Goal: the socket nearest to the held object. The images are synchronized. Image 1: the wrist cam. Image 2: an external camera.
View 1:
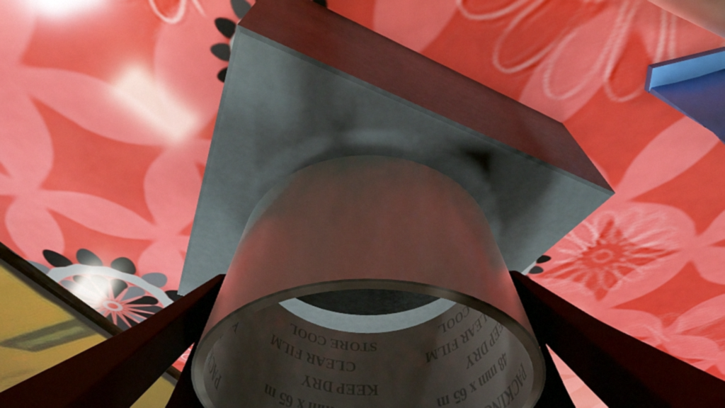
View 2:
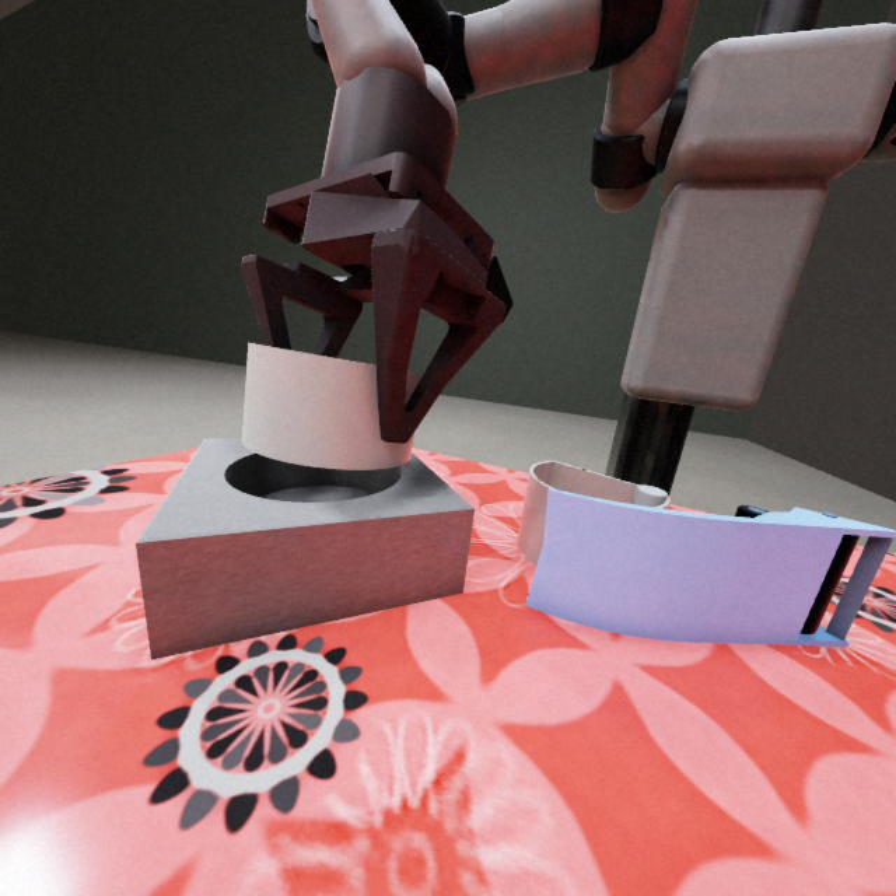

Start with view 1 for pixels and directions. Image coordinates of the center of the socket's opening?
(367, 252)
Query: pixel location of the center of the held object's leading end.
(367, 263)
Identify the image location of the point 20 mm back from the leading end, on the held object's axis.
(367, 312)
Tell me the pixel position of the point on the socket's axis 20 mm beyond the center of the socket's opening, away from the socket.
(367, 298)
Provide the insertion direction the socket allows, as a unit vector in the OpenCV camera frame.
[0.01, -0.66, 0.75]
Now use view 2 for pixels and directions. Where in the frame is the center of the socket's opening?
(320, 468)
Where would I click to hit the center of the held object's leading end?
(332, 446)
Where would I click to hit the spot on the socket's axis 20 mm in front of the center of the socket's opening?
(320, 430)
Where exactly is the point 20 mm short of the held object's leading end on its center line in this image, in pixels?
(336, 408)
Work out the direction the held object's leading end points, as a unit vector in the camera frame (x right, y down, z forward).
[-0.17, 0.97, 0.19]
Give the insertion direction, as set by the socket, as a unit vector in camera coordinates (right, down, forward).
[-0.11, 0.96, 0.26]
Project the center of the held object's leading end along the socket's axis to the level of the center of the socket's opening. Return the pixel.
(331, 465)
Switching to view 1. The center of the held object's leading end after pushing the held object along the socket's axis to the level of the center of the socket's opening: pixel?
(367, 239)
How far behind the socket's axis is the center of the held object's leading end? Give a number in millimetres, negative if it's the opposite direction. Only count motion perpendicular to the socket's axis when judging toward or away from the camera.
-7.0
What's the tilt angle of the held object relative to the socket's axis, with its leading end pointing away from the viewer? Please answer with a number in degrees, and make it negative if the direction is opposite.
+6
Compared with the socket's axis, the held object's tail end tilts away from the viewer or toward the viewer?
Toward
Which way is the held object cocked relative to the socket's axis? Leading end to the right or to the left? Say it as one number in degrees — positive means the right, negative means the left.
0
